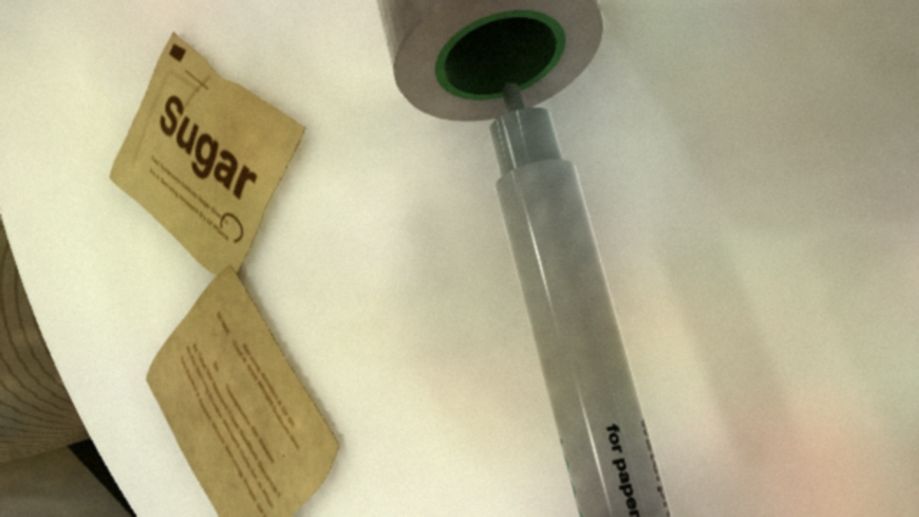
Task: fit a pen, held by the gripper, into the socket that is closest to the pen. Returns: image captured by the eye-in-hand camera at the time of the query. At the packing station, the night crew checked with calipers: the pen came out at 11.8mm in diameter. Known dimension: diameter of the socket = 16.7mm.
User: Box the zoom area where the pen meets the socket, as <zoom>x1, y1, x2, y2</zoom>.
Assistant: <zoom>260, 0, 760, 500</zoom>
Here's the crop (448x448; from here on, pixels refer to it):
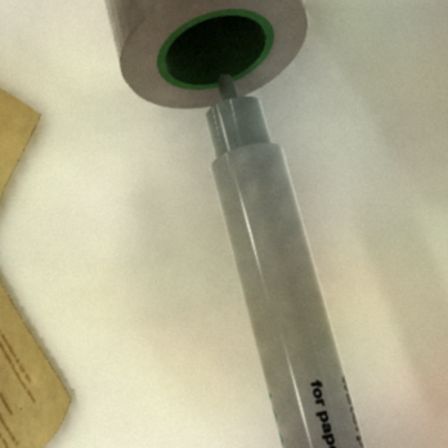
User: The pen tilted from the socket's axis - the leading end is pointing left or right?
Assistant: right
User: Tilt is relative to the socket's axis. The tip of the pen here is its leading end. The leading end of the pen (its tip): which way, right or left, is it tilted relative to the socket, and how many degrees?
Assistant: Right, 2°
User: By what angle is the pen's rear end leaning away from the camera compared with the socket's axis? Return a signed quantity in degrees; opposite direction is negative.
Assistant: +6
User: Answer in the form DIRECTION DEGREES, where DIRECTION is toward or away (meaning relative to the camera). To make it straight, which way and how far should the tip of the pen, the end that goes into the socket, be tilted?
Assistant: away 6
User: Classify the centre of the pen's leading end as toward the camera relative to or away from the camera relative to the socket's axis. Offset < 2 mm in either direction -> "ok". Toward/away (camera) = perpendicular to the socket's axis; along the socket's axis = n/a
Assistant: away
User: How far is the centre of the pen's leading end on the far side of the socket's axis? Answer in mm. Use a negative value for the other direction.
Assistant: +3.6
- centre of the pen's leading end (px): (223, 75)
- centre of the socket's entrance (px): (215, 52)
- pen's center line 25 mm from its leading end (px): (261, 216)
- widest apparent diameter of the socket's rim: 105 px
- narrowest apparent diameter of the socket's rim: 63 px
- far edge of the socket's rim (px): (224, 80)
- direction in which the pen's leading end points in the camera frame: [-0.21, -0.94, 0.28]
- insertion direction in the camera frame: [-0.23, -0.89, 0.39]
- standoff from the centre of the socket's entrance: 2.1 mm
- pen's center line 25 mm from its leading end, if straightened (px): (265, 208)
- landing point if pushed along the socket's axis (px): (220, 64)
